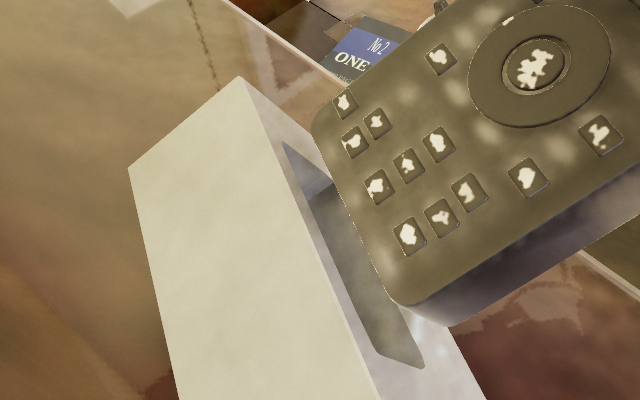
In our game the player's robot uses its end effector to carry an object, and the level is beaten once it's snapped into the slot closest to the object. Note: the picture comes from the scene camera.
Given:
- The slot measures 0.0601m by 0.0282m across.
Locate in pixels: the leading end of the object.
(368, 223)

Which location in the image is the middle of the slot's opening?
(351, 249)

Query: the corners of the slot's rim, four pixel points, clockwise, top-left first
(278, 137), (335, 180), (430, 373), (374, 352)

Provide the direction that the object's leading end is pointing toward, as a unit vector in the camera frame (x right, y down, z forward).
[-0.77, 0.57, 0.28]

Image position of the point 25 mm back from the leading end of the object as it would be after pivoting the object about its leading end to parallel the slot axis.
(459, 160)

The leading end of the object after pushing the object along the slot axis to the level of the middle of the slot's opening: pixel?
(343, 241)

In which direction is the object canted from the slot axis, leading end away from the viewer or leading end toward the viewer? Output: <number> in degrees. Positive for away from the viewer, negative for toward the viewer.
1

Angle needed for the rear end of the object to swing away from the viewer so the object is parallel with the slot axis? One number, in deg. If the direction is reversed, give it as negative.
1

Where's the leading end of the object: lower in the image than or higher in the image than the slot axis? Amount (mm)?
Higher, 2.7 mm

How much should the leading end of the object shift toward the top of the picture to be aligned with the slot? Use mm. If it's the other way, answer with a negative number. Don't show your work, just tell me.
-2.7

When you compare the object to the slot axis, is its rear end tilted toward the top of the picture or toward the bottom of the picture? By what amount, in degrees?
0 degrees

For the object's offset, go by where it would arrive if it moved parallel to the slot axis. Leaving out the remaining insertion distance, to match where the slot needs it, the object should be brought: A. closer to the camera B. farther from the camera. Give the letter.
B

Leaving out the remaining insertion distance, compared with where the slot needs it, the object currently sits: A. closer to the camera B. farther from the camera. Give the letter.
A
